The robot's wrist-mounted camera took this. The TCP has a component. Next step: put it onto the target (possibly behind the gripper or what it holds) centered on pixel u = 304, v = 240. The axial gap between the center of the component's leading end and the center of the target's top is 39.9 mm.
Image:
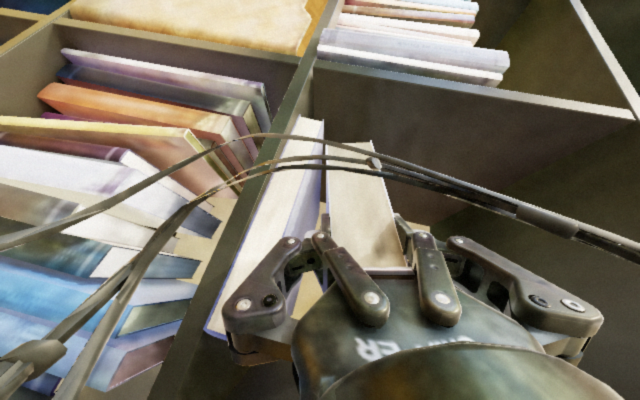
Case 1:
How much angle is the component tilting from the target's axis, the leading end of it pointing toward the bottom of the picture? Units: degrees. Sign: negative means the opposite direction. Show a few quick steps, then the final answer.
Leading end at (328, 263)
50 mm back along its center line: (367, 262)
If it were straight, that would be at (366, 272)
The difference has a component of 10.4 px toward the top of the picture
At about 0.81 px/mm, that's 10.4 / 0.81 = 12.8 mm
Its back end leans asin(12.8 / 50) = 15° that way, so its leading end points toward the bottom of the picture
Answer: +15
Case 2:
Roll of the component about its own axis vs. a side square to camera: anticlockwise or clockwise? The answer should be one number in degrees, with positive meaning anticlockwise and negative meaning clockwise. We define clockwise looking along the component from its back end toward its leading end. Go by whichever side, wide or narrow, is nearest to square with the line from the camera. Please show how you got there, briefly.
Across its leading end, its midline runs from (326, 202) to (332, 363)
Square to the camera, that would run from (326, 192) to (331, 354)
So it's rolled about 19° clockwise
Answer: -19
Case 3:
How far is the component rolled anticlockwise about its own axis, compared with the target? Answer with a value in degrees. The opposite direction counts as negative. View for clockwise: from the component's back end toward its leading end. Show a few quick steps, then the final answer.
Across its leading end, its midline runs from (326, 202) to (332, 363)
Matched to the target, that would run from (326, 196) to (332, 360)
So it's rolled about 9° clockwise
Answer: -9
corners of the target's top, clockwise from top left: (324, 117), (319, 213), (292, 315), (247, 345)
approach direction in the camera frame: [-0.97, -0.22, 0.09]
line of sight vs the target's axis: 83 deg
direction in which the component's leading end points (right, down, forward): [-1.00, 0.03, 0.02]
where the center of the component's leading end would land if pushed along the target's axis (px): (299, 255)
